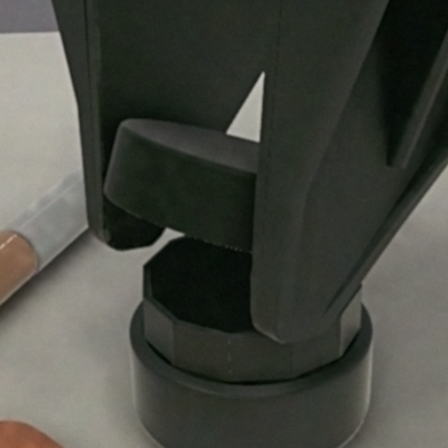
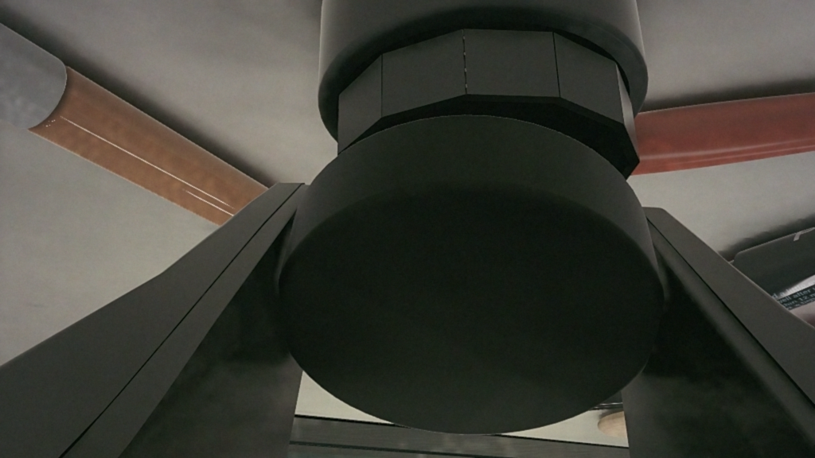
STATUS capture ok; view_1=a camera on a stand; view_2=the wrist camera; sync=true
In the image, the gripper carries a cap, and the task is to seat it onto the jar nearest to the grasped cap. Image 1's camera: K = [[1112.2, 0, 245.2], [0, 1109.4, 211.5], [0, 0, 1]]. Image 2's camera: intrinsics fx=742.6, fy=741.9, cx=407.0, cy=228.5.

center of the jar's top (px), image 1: (250, 275)
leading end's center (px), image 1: (230, 222)
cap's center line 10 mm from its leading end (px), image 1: (244, 169)
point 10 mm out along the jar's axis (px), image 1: (250, 229)
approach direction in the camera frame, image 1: [0.01, 0.88, 0.48]
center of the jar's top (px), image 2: (484, 177)
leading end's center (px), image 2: (466, 258)
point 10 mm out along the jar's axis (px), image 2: (488, 244)
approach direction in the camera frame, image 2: [-0.01, -0.92, 0.40]
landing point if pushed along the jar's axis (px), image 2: (463, 185)
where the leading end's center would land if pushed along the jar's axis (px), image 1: (231, 273)
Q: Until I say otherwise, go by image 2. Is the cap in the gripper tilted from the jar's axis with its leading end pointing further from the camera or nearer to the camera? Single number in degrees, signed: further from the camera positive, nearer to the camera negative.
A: 23
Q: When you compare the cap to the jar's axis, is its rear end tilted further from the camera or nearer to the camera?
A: nearer
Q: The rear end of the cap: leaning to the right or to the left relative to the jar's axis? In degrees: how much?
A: 2° left
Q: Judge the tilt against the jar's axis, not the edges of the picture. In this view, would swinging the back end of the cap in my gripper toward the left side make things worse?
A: Yes
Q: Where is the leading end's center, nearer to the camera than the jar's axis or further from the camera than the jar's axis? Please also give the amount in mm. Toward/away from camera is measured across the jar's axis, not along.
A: 2 mm further
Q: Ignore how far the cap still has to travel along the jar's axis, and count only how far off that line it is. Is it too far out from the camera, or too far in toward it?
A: Too far out from the camera, 2 mm.
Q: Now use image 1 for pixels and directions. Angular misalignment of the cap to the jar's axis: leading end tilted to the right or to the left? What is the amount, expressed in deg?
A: 15° left
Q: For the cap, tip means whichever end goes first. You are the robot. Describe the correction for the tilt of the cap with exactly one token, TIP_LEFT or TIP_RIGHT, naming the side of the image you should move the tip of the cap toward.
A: TIP_RIGHT
